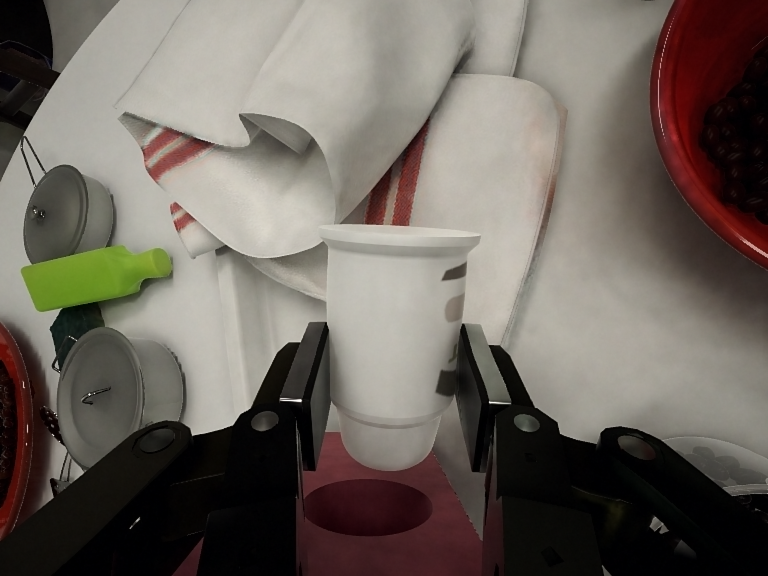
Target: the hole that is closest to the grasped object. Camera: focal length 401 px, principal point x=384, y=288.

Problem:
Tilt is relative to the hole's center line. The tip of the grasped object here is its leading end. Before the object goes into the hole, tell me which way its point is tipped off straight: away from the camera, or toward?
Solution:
Away
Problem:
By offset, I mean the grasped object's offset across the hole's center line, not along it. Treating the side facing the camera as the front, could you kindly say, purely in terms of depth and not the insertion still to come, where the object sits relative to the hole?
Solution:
In front of it
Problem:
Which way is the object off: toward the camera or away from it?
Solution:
Toward the camera, 3.7 mm.
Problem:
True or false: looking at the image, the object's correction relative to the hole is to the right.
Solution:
False
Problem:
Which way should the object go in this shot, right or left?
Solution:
It should go left.
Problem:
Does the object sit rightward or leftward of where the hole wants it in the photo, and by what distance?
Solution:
Rightward, 5.8 mm
